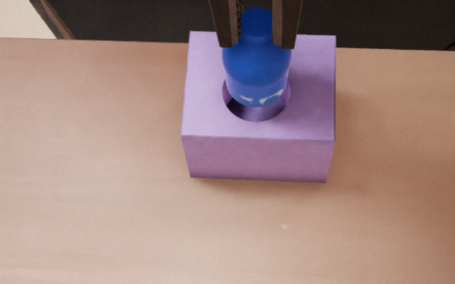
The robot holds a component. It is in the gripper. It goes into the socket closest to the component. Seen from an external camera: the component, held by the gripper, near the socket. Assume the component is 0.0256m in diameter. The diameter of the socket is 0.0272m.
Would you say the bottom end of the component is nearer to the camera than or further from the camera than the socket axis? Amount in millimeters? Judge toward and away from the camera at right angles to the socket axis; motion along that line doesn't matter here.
0.1 mm nearer
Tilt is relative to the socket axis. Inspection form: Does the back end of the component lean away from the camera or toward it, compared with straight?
The back end leans 3.5° away from the camera.
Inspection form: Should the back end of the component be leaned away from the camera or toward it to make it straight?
The back end should be leaned 3.5° toward the camera.
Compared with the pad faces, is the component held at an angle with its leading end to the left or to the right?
Left
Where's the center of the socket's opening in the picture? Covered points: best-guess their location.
(256, 90)
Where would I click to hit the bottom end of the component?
(256, 81)
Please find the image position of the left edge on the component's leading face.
(226, 81)
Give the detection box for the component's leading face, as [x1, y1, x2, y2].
[226, 55, 286, 108]
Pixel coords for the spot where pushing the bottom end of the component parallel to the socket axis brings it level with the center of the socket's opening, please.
(256, 91)
